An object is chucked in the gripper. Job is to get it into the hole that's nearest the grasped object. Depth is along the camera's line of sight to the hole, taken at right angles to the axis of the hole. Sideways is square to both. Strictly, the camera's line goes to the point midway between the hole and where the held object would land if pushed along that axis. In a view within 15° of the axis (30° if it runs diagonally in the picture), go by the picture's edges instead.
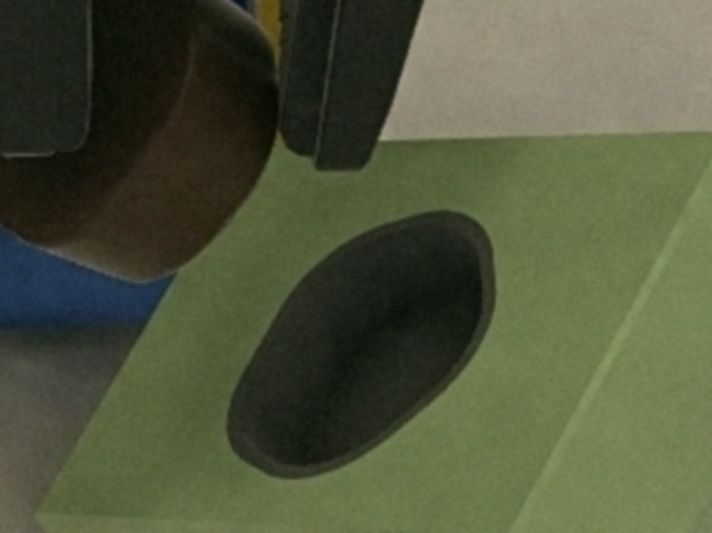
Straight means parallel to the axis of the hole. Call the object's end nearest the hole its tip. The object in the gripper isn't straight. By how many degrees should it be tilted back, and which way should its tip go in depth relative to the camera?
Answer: 3°, tip toward the camera
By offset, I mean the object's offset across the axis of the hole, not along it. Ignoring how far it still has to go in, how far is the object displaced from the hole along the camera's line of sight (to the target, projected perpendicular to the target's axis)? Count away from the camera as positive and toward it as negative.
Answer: -4.0 mm
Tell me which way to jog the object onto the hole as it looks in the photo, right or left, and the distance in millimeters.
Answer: Left, 1.4 millimeters
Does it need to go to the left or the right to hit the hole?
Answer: left
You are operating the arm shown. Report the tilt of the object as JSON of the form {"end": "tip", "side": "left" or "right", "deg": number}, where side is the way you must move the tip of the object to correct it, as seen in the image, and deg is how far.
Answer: {"end": "tip", "side": "left", "deg": 15}
